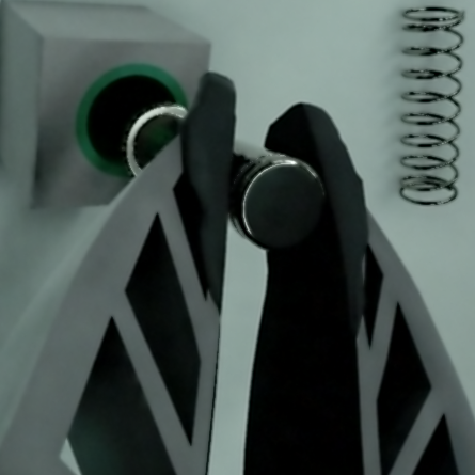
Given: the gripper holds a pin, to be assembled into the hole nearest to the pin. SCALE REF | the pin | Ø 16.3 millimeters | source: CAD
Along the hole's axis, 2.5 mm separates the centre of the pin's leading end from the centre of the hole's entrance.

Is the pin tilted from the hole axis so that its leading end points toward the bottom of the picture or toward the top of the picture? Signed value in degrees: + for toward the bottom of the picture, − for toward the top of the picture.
11.6

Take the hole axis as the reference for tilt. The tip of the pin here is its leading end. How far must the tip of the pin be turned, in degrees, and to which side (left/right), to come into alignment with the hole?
4.9 degrees, left

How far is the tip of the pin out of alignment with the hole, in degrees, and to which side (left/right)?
4.9 degrees, right

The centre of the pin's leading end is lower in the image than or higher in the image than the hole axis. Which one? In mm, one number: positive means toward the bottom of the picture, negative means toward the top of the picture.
4.5

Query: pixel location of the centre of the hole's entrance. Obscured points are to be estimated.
(133, 121)

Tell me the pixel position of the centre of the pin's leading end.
(162, 145)

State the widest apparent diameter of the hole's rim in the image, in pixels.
96

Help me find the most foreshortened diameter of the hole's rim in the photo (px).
87

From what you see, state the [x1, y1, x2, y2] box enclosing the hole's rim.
[86, 74, 178, 166]

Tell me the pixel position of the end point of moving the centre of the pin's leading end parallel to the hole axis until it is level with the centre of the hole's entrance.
(158, 141)
